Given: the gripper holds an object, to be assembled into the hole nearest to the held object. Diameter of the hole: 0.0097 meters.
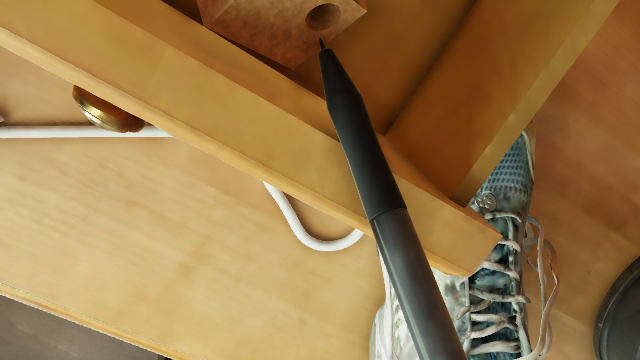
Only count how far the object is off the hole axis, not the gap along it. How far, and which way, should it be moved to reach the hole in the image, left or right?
2.8 mm right

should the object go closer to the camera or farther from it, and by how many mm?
closer to the camera, 2.2 mm
